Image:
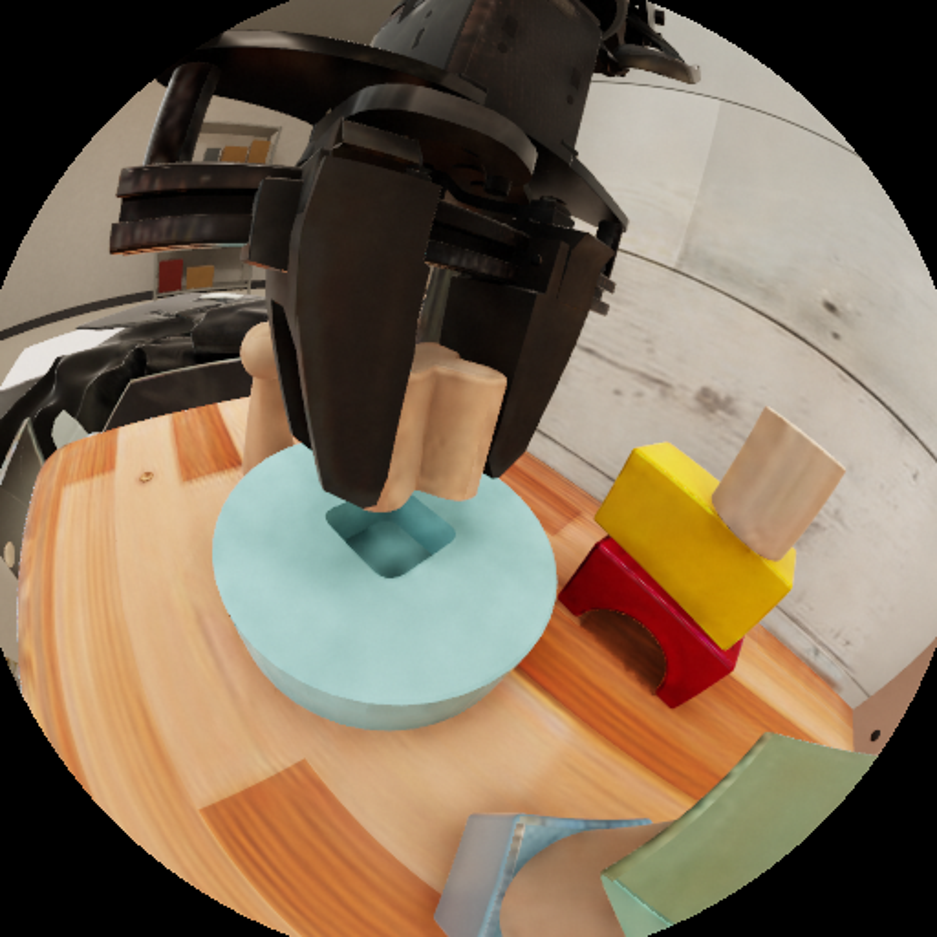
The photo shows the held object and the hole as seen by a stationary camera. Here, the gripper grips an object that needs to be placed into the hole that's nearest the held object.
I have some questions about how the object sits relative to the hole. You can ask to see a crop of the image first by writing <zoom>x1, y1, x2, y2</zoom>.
<zoom>130, 310, 560, 740</zoom>
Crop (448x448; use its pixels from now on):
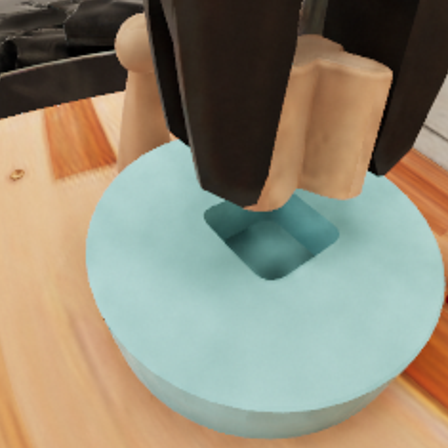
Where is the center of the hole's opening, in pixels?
(272, 224)
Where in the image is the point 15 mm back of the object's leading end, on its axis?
(294, 99)
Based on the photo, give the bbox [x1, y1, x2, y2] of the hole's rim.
[197, 178, 346, 287]
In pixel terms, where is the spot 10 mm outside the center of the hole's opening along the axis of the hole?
(277, 194)
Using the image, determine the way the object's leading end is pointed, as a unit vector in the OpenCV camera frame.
[-0.21, 0.85, 0.49]
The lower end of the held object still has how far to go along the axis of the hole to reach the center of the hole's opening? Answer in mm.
19.8 mm
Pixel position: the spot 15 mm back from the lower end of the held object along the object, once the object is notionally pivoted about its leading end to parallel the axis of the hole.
(297, 101)
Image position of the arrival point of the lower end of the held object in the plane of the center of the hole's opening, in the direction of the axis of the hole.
(272, 233)
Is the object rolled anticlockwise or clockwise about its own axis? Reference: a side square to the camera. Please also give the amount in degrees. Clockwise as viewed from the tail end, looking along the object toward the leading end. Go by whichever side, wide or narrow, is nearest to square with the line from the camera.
Anticlockwise, 24°
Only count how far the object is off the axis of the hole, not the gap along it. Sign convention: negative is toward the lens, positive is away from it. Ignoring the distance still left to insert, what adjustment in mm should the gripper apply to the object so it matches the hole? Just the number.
2.8
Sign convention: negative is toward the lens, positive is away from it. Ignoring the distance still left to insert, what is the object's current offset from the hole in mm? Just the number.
-2.8
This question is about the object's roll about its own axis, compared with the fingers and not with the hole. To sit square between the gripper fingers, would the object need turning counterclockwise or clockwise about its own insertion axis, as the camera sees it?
Counterclockwise
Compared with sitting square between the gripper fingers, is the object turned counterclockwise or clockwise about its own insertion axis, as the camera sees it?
Clockwise
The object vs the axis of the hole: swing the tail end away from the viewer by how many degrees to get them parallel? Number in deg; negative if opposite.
-4
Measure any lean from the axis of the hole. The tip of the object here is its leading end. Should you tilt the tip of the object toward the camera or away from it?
away
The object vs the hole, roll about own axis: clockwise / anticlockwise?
Clockwise
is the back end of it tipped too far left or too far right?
left
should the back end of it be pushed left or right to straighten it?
right
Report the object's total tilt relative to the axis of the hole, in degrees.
5°
